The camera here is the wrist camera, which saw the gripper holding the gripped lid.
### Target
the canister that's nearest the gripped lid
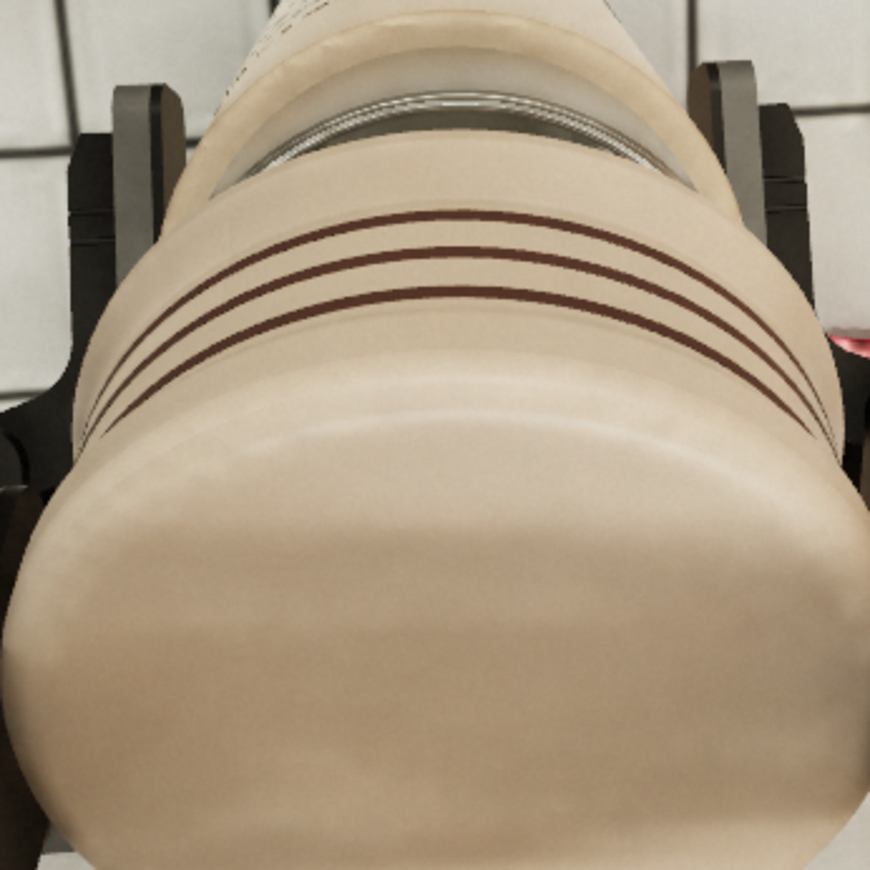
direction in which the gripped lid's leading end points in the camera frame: [-0.05, -0.55, 0.83]
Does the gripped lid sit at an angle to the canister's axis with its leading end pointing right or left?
right
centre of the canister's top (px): (461, 391)
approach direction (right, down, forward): [-0.08, -0.25, 0.96]
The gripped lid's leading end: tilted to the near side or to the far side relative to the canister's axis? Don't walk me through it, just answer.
near side
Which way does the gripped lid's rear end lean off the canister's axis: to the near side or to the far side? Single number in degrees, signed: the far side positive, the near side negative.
19
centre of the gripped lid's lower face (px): (463, 451)
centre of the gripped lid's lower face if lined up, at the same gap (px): (464, 446)
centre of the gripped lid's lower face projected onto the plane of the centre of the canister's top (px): (460, 396)
